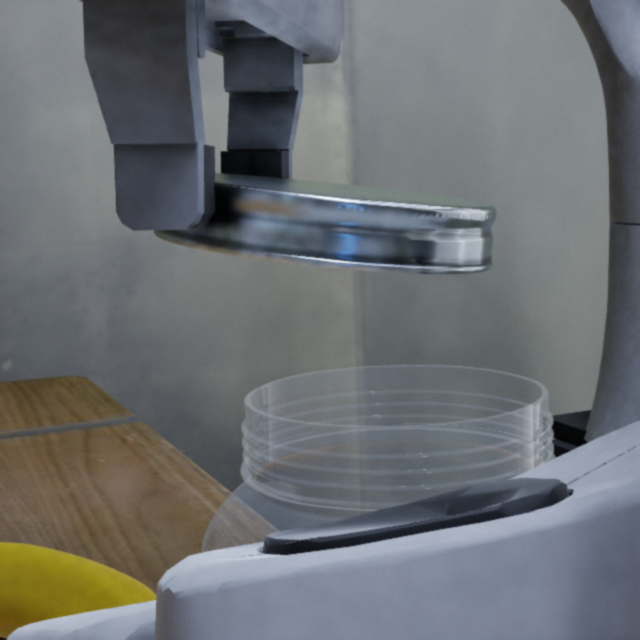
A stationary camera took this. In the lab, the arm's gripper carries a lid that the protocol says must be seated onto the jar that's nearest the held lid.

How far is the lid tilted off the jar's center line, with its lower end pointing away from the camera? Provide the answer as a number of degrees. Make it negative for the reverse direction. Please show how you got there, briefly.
If it were straight, the lid would be seen about 86° from end-on
It's seen about 85° from end-on
Its tail end leans 86 - 85 = 1° towards the camera, so its lower end points away from the camera
=> 1
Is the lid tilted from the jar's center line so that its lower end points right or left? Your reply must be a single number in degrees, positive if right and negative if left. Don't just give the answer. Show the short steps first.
Lower end at (323, 249)
10 mm back along its center line: (327, 208)
If it were straight, that would be at (321, 208)
The difference has a component of 5.6 px right
At about 4.04 px/mm, that's 5.6 / 4.04 = 1.4 mm
Its tail end leans asin(1.4 / 10) = 8° that way, so its lower end points left
=> -8
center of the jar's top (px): (394, 391)
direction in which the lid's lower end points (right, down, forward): [-0.10, 0.98, 0.16]
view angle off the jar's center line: 78°
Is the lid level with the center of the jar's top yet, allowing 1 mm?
no
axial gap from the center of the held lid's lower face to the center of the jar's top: 36.8 mm
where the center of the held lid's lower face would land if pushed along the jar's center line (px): (328, 394)
